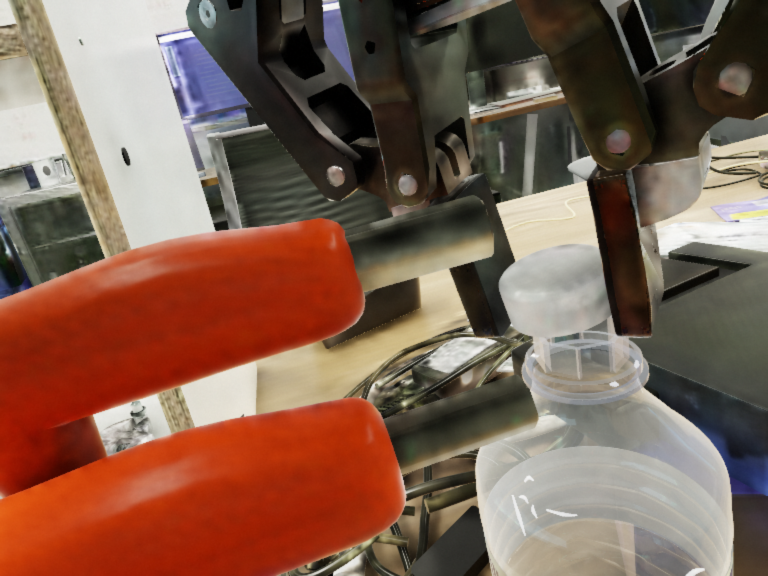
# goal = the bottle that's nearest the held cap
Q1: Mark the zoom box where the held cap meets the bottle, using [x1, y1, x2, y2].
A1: [470, 190, 670, 390]
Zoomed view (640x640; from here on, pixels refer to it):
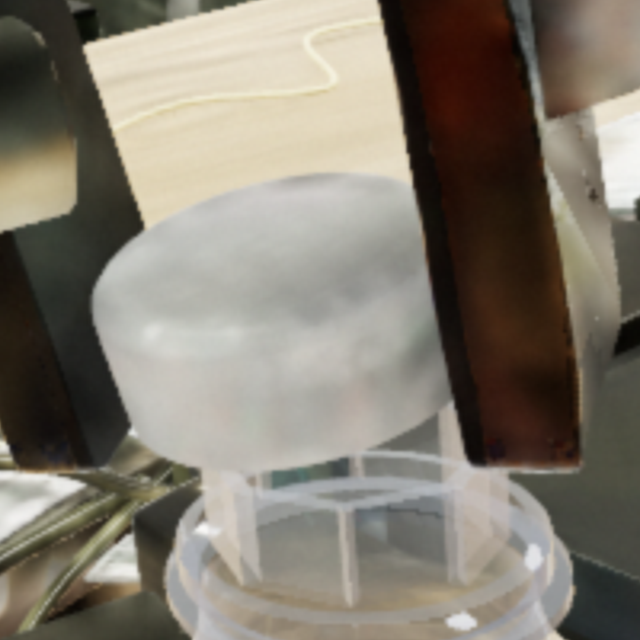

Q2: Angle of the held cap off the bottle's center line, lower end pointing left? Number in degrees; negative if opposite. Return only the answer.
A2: -8.6

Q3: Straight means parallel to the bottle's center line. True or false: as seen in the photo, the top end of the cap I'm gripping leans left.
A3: True

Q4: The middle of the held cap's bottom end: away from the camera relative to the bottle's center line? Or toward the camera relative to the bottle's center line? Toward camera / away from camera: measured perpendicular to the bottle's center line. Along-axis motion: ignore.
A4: Away

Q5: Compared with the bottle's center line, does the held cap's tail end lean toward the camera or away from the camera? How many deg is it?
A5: 4.6° toward

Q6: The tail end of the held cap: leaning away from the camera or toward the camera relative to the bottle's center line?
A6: Toward
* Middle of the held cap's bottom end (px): (300, 373)
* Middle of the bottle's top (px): (348, 443)
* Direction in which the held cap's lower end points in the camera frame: [0.35, 0.87, 0.36]
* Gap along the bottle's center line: 4.8 mm
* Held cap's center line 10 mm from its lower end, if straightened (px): (289, 251)
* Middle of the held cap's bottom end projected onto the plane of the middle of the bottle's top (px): (305, 429)
